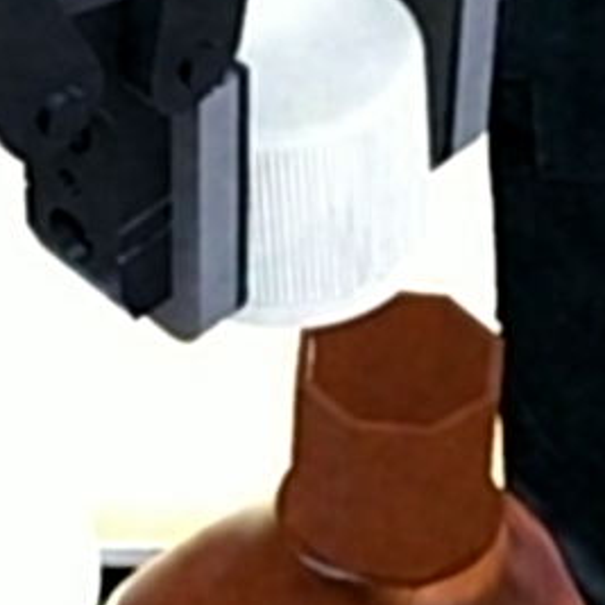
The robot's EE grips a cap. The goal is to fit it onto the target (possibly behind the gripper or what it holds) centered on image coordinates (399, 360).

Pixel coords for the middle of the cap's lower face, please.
(290, 232)
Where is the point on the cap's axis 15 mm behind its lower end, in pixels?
(282, 123)
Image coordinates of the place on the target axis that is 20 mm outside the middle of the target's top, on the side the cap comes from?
(408, 222)
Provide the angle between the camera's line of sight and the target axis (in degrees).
46
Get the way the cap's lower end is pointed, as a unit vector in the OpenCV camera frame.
[0.03, 0.72, 0.70]
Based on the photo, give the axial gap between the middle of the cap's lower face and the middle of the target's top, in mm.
20
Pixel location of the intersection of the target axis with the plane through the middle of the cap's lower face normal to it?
(408, 220)
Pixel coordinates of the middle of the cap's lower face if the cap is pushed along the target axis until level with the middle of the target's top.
(283, 373)
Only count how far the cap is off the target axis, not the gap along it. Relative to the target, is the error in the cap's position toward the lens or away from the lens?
Toward the lens
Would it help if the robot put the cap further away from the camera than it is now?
Yes
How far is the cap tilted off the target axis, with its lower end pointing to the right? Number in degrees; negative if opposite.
5
